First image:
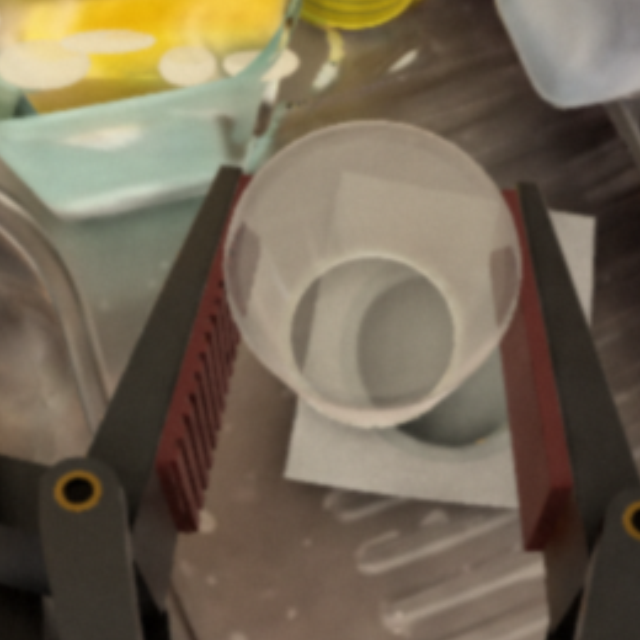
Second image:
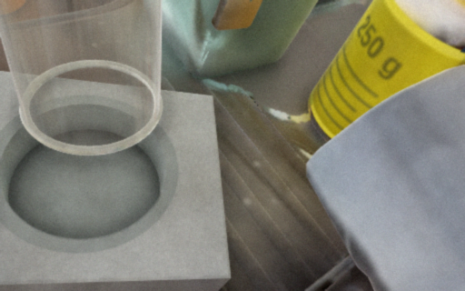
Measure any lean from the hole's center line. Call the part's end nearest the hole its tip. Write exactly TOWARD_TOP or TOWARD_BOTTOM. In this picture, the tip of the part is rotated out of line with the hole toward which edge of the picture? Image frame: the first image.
TOWARD_TOP

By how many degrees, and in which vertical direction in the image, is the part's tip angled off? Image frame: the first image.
5° up

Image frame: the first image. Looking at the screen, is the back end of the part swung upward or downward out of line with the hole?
downward

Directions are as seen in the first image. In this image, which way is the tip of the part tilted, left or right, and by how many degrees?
Right, 8 degrees

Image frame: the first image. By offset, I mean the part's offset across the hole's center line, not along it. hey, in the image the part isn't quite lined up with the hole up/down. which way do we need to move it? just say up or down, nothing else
down

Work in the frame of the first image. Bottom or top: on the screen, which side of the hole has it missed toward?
top

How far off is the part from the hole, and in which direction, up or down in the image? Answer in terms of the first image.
4.0 mm up

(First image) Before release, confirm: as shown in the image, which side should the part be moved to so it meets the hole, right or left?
Right
